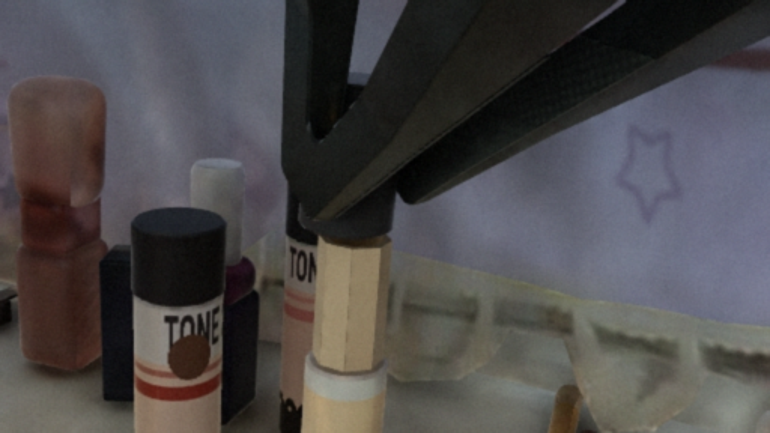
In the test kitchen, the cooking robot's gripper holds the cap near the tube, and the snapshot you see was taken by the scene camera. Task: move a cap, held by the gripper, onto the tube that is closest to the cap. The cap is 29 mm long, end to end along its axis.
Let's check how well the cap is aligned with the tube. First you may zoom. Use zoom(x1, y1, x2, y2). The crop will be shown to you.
zoom(190, 50, 440, 300)
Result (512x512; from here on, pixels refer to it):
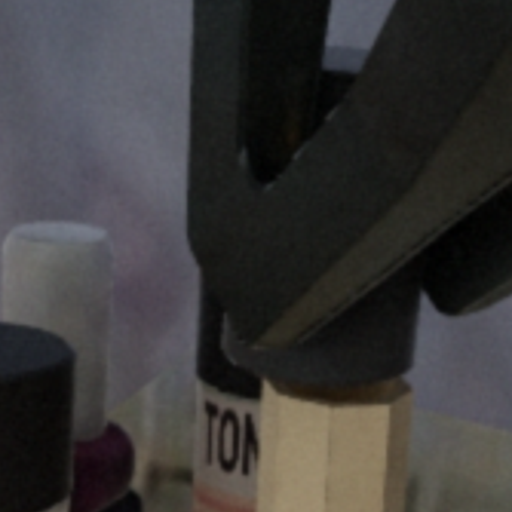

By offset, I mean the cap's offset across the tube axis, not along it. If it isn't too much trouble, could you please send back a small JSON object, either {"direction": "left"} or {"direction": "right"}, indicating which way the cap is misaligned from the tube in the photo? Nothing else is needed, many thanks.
{"direction": "left"}

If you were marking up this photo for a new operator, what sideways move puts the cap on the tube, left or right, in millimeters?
Right, 2.0 mm

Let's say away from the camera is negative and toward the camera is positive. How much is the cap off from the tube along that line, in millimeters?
-3.0 mm

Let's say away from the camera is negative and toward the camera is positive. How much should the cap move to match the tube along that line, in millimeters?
+3.0 mm

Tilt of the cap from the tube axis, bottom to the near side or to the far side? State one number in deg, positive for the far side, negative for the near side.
0

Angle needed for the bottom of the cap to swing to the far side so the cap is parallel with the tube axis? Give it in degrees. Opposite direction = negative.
0

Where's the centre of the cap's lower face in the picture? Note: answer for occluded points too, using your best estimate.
[318, 359]

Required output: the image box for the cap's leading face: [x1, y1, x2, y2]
[222, 331, 413, 391]

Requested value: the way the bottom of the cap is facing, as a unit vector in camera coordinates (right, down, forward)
[-0.09, 0.95, 0.29]

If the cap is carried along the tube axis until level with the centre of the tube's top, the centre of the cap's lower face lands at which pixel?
[317, 371]

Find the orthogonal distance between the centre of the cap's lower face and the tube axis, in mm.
3.6
